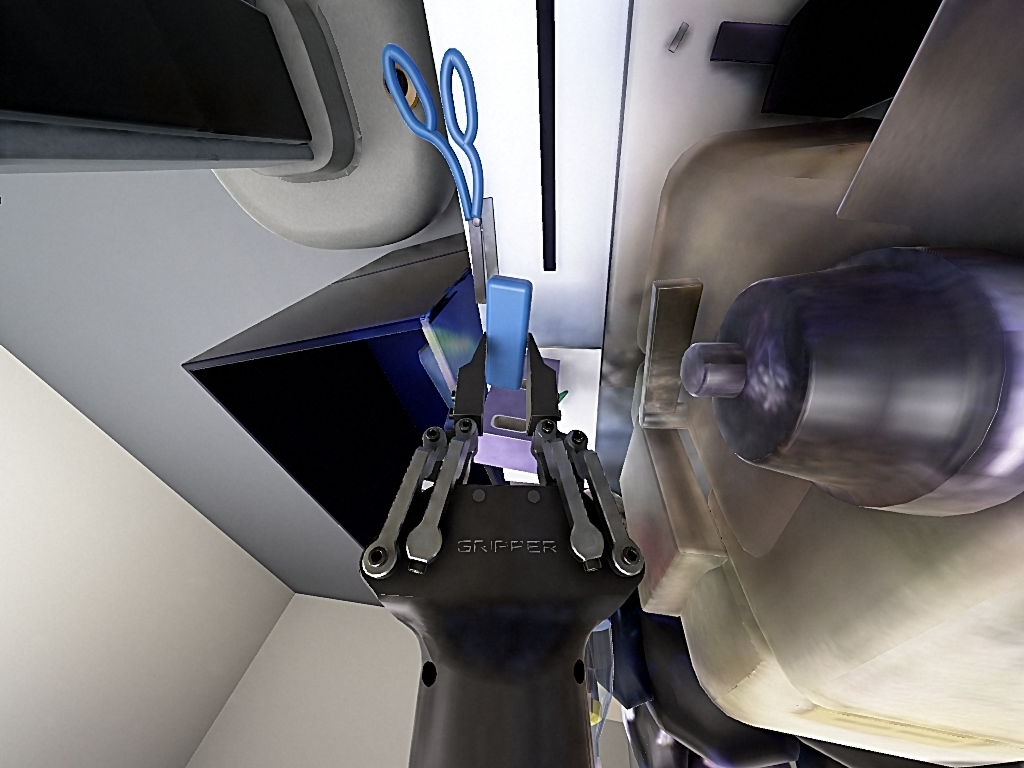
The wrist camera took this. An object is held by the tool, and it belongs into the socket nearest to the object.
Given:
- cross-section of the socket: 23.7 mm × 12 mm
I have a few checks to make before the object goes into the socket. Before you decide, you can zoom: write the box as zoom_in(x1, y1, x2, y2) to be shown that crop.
zoom_in(380, 220, 620, 460)
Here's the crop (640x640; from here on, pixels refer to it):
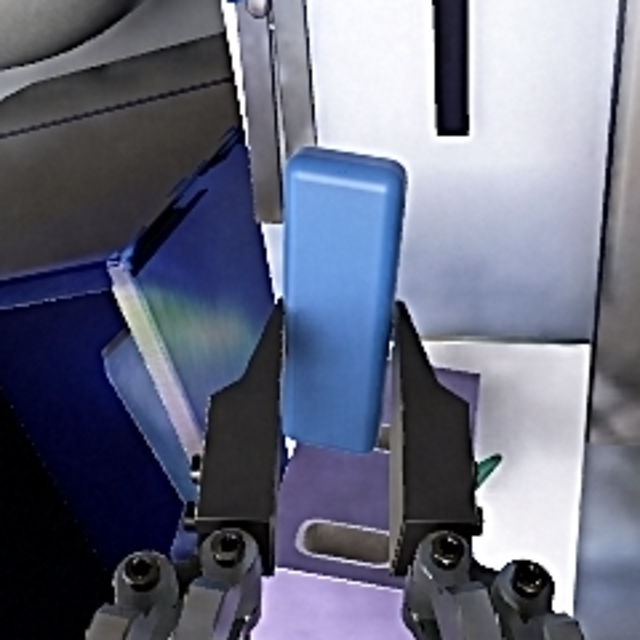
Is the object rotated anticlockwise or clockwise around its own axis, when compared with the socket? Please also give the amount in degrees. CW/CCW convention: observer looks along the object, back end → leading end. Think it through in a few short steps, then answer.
Across its leading end, its midline runs from (288, 432) to (375, 448)
Matched to the socket, that would run from (288, 433) to (375, 447)
So it's rolled about 2° clockwise
=> 2° clockwise
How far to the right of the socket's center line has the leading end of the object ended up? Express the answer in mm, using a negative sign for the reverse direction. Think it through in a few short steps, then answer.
Leading end at (331, 440), socket at (348, 543)
Gap along the axis ≈ 33.2 mm
Pushed straight in, it lands at (322, 541)
Its miss has a component of 25.8 px to the left
Scale that way ≈ 3.83 px/mm
Offset = 25.8 / 3.83 = 6.7 mm
=> -6.7
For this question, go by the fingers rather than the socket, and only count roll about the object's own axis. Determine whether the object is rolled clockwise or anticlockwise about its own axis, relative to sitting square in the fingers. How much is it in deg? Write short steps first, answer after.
Across its leading end, its midline runs from (288, 432) to (375, 448)
Square in the fingers, that would run from (287, 438) to (375, 442)
So it's rolled about 13° clockwise
=> 13° clockwise
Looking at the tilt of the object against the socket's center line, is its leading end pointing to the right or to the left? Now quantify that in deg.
1° right
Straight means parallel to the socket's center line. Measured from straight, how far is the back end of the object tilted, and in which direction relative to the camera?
2°, toward the camera
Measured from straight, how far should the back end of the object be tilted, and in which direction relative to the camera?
2°, away from the camera
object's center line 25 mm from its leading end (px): (337, 351)
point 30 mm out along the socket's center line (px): (358, 453)
